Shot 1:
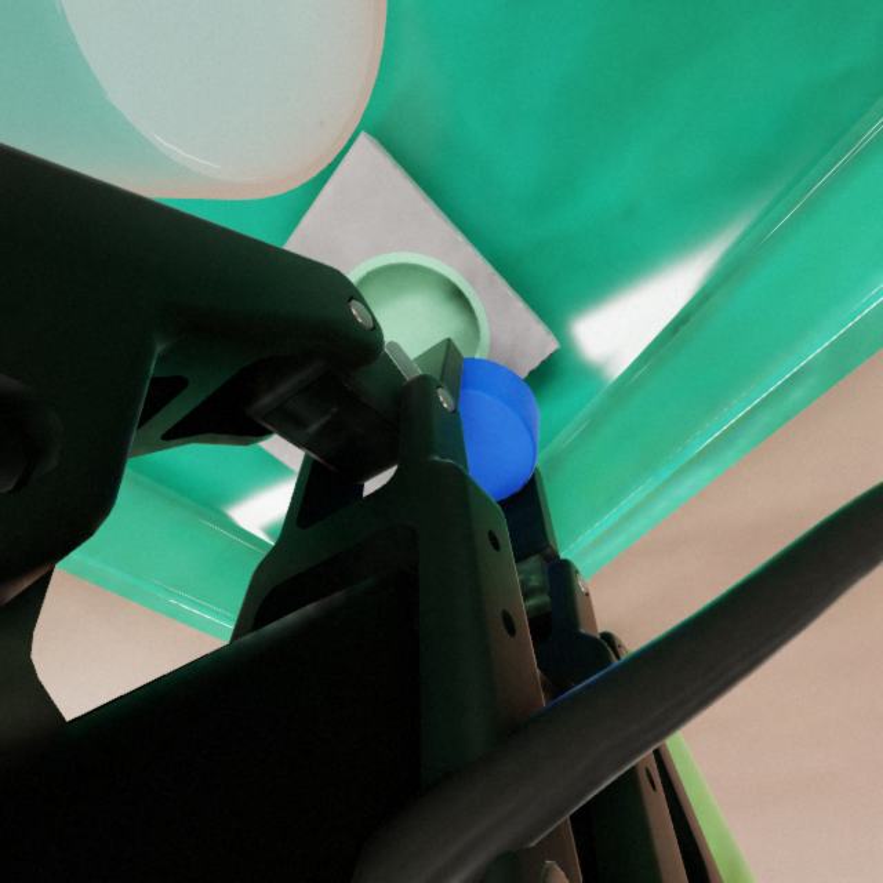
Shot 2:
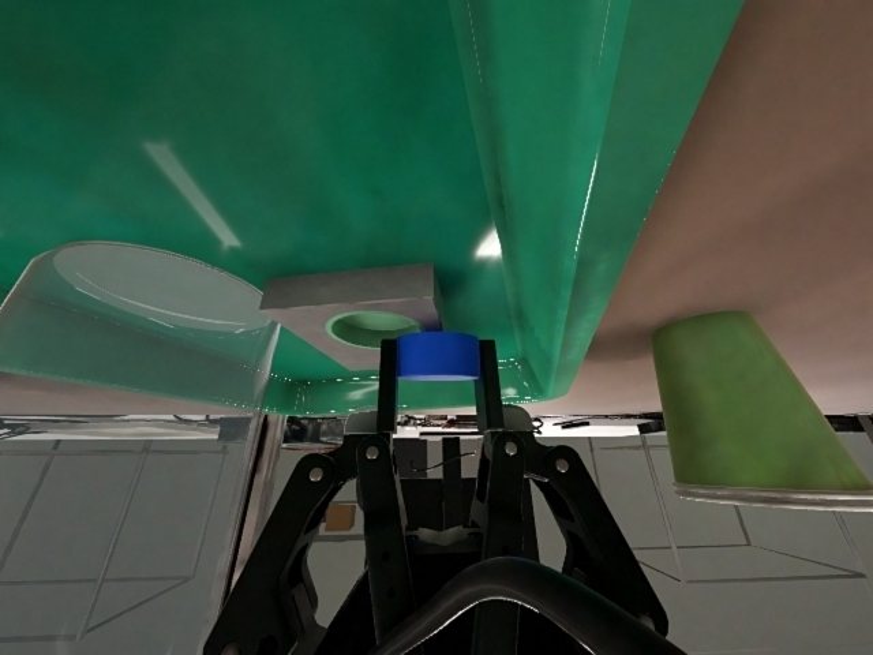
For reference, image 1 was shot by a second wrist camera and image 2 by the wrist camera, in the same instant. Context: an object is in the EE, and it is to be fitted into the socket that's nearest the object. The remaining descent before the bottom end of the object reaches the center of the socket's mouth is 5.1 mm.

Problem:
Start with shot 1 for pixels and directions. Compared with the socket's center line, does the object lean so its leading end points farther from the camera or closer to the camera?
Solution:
closer

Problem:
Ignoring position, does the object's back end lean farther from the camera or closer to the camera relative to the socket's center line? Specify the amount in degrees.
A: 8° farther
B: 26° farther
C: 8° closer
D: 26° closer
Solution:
A

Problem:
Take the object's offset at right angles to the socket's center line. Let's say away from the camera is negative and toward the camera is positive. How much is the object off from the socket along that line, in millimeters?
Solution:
-16.4 mm

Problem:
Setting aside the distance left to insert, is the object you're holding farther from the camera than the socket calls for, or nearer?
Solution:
Farther
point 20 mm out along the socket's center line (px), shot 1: (394, 365)
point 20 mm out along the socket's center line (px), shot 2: (374, 374)
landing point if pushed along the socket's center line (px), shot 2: (437, 330)
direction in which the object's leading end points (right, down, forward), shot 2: [0.00, -0.97, 0.23]
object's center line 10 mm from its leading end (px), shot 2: (437, 362)
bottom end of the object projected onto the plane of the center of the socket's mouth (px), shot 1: (473, 411)
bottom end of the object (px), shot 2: (437, 340)
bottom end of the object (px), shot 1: (472, 418)
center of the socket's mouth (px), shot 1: (406, 341)
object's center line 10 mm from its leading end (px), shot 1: (466, 437)
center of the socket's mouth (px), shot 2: (377, 333)
